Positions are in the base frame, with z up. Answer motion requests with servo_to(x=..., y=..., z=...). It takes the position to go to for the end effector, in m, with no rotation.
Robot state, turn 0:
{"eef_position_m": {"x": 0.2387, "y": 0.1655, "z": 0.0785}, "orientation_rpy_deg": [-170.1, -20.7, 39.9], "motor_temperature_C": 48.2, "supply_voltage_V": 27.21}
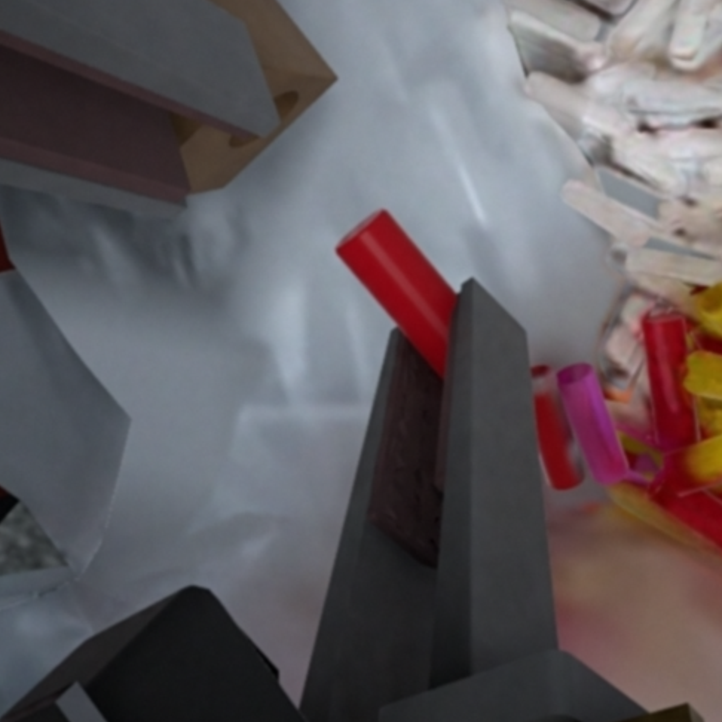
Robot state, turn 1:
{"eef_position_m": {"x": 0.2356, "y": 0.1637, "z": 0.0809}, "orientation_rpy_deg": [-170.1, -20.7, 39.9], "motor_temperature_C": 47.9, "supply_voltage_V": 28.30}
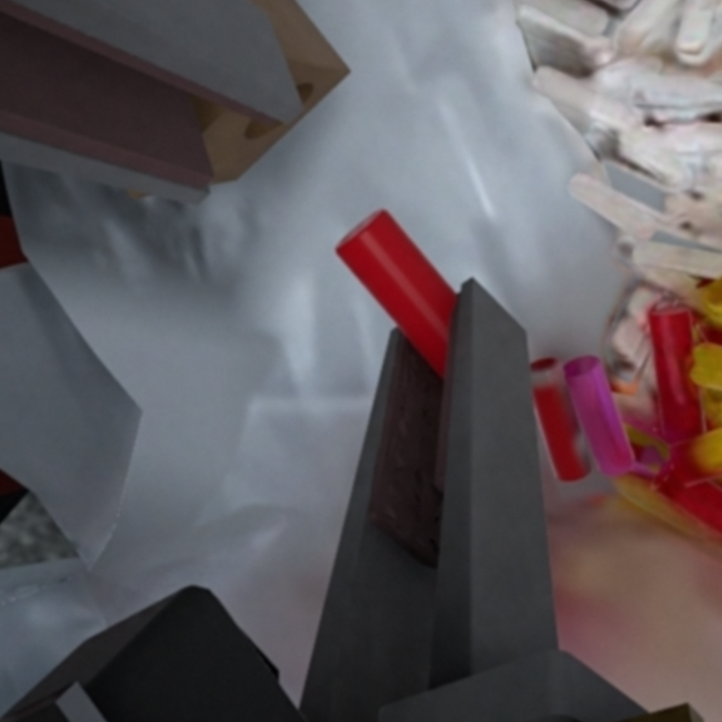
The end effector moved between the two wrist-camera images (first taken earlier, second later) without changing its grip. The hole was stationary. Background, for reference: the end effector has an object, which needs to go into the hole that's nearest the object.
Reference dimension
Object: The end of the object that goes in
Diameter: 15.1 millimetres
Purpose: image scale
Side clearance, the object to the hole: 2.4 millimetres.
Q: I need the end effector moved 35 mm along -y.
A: servo_to(x=0.2356, y=0.1287, z=0.0809)
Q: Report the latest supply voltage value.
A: 28.30 V
